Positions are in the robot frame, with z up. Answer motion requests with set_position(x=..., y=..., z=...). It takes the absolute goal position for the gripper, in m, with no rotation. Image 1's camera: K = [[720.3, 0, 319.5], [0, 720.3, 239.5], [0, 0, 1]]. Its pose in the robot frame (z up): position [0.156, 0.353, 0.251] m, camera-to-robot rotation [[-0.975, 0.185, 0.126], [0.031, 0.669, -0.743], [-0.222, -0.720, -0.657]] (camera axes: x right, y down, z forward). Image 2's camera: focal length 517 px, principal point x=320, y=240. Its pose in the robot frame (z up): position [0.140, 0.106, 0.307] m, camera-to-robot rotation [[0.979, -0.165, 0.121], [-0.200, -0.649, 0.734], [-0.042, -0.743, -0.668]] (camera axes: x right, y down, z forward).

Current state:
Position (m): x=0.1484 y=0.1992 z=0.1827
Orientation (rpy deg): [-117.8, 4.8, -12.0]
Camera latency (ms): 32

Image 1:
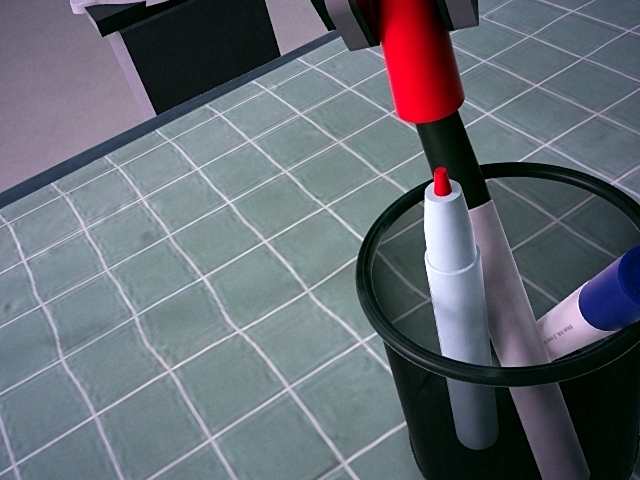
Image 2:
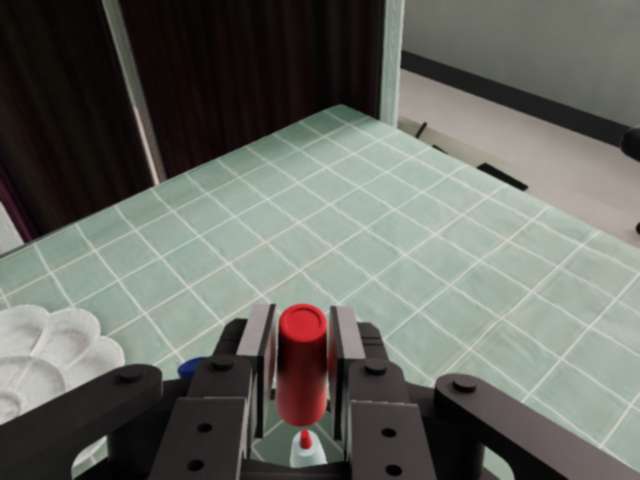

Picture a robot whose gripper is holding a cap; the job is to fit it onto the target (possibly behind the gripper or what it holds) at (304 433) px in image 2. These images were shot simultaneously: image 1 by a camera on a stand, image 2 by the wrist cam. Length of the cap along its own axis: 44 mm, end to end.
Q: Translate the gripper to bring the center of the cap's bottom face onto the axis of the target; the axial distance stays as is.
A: set_position(x=0.1483, y=0.1992, z=0.1827)
